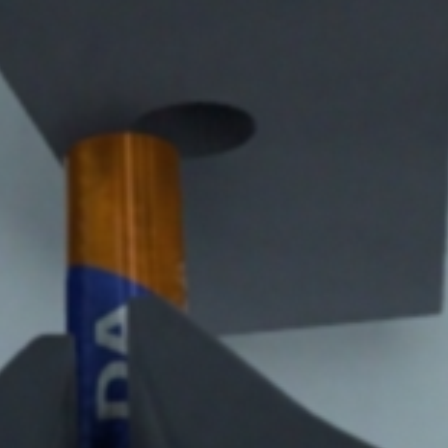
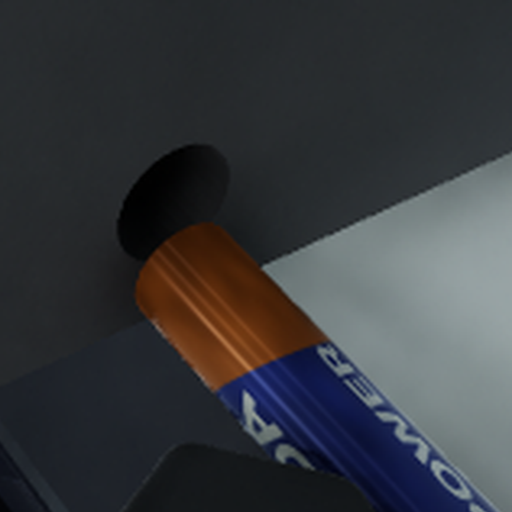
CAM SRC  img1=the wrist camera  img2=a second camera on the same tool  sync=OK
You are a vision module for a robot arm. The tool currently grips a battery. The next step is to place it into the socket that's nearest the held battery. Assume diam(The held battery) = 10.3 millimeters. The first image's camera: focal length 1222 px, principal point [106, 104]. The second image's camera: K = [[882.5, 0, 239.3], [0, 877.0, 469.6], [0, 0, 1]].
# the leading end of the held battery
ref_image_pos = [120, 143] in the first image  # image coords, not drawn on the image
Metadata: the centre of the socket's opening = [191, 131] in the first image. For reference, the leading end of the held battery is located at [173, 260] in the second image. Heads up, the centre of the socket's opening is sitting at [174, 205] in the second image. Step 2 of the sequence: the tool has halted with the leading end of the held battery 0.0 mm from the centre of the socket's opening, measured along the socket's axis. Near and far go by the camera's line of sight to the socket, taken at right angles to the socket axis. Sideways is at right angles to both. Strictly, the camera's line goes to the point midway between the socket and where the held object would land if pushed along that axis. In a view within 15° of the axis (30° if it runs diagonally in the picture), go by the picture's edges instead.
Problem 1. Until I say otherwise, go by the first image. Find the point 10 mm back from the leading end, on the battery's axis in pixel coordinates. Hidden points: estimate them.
[124, 249]

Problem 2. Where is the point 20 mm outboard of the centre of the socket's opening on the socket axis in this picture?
[208, 354]

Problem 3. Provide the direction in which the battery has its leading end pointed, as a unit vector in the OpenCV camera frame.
[-0.02, -0.89, 0.45]

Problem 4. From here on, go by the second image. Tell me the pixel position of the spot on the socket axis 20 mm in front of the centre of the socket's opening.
[329, 362]

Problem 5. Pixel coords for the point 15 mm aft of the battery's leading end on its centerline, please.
[277, 372]

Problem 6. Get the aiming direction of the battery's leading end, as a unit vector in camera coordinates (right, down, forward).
[-0.61, -0.71, 0.35]

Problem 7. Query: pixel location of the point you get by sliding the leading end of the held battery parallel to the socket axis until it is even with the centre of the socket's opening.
[173, 260]

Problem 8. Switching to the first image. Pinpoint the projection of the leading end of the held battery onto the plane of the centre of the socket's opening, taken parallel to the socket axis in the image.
[120, 143]

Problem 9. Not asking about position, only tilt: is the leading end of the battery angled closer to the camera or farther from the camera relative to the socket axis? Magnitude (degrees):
0.1° farther

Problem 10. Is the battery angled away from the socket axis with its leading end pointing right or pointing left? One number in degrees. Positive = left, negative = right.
-0.7

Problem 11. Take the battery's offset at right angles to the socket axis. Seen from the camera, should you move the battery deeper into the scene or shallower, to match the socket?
Shallower

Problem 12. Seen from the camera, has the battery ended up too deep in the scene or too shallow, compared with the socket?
Too deep

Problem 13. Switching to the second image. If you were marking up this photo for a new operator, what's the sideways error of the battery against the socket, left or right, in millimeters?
Left, 3.4 mm

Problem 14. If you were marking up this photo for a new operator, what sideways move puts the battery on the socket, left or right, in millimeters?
Right, 3.4 mm
